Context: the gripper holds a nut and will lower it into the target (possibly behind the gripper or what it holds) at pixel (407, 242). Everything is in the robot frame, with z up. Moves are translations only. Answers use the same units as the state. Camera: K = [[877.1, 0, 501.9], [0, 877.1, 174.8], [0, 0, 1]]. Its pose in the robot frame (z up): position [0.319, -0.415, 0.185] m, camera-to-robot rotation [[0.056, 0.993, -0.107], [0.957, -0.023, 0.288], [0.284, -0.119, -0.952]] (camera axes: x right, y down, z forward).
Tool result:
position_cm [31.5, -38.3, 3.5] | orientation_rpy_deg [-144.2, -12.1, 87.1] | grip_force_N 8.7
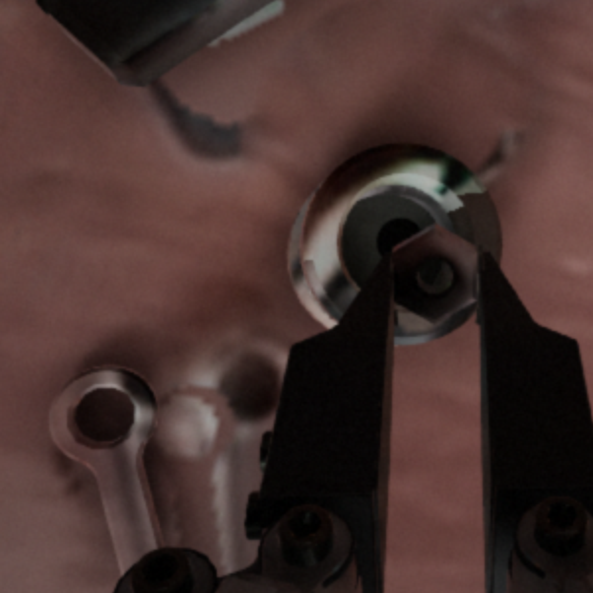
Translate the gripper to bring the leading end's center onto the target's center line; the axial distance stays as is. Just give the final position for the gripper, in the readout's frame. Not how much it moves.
[31.0, -38.6, 3.5]
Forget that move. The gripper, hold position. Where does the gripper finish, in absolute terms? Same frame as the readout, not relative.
[31.5, -38.3, 3.5]
